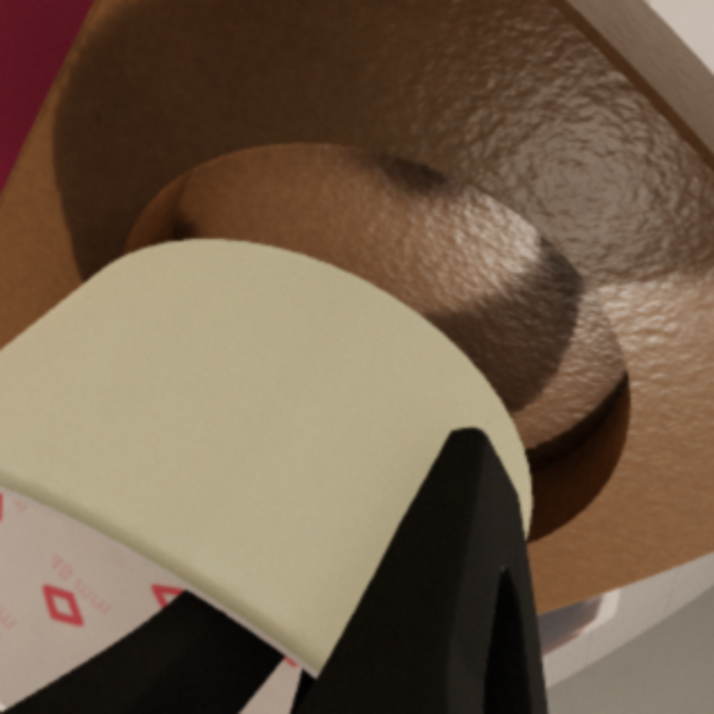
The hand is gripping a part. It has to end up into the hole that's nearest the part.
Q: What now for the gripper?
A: Tilt the part's back end 6 deg to the far side, pivoting on its leading end. Move the part 5.4 mm right and 11.6 mm to the near side. Then push it straight in.
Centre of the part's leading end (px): (268, 471)
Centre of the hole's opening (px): (349, 394)
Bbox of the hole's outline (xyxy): [119, 142, 629, 559]
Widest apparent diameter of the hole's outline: 539 px
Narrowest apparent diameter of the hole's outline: 381 px
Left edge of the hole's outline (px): (120, 266)
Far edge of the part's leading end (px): (204, 583)
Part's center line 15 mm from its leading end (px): (227, 535)
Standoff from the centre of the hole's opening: 13.1 mm
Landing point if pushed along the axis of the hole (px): (300, 418)
